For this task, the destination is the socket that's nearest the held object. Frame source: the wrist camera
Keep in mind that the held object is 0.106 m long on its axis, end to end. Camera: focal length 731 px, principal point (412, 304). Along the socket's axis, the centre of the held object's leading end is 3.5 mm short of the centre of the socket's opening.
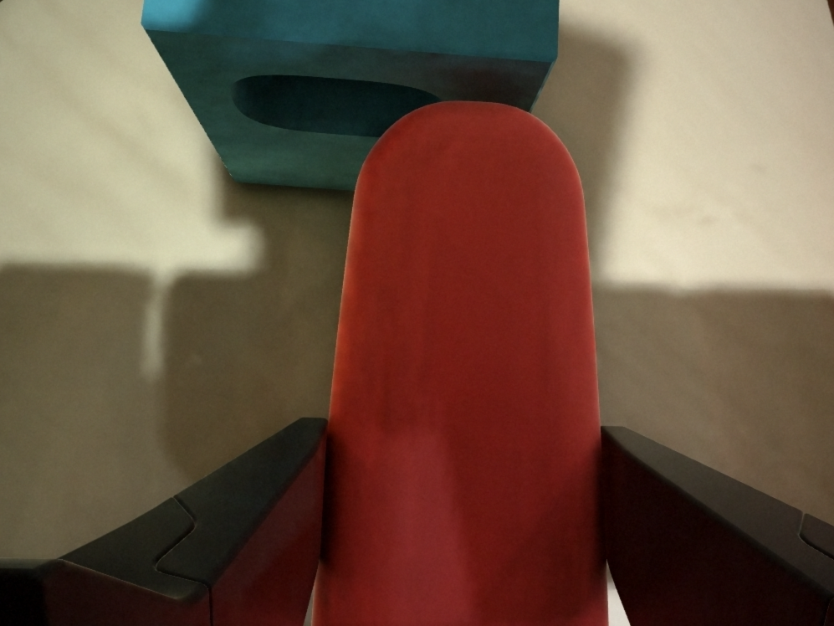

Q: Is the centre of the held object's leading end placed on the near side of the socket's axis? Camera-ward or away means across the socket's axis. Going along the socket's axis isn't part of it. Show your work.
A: Leading end at (469, 111), socket at (340, 109)
Gap along the axis ≈ 3.5 mm
Pushed straight in, it lands at (470, 90)
Its miss has a component of 28.9 px to the near side
Scale that way ≈ 2.73 px/mm
Offset = 28.9 / 2.73 = 10.6 mm
Answer: Yes
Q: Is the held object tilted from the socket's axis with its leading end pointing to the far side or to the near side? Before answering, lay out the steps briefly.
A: If it were straight, the held object would be seen about 65° from end-on
It's seen about 68° from end-on
Its back end leans 68 - 65 = 3° to the far side, so its leading end points to the near side
Answer: Near side
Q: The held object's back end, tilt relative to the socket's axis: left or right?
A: Right
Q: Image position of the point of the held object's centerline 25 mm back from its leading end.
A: (466, 270)
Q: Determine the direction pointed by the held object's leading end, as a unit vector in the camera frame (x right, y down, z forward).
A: [0.03, -0.99, 0.12]
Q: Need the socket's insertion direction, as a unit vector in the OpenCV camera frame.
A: [0.06, -0.98, 0.17]
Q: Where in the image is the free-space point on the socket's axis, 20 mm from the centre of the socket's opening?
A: (330, 223)
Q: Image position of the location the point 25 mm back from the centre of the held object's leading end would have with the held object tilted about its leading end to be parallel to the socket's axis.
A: (461, 268)
